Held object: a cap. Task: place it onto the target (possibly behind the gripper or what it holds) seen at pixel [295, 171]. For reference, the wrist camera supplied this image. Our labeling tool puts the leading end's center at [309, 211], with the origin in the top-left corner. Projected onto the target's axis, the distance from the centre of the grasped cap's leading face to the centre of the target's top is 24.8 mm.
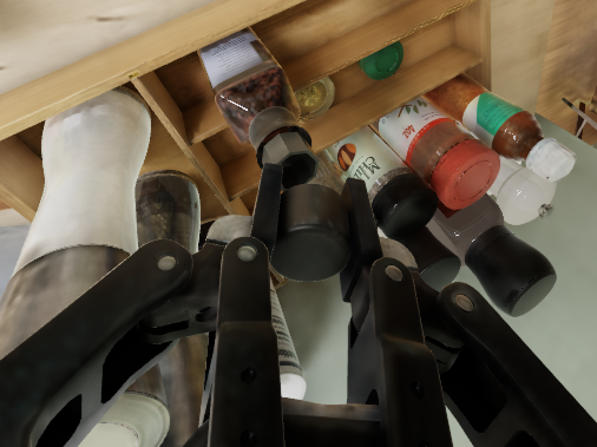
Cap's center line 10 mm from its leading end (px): [309, 234]
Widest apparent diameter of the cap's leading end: 74 px
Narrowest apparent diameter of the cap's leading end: 53 px
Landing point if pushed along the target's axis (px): [286, 168]
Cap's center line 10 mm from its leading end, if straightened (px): [320, 232]
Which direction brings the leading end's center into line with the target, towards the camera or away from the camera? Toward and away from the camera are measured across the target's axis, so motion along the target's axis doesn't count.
Away
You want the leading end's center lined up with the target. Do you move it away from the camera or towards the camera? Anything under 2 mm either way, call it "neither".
Away
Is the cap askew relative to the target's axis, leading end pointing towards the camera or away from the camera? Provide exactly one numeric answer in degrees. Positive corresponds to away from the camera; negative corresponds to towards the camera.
9
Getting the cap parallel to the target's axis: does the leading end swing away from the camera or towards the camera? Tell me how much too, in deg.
9° towards
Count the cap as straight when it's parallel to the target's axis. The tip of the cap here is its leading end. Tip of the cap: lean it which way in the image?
Left
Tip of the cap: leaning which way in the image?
Right
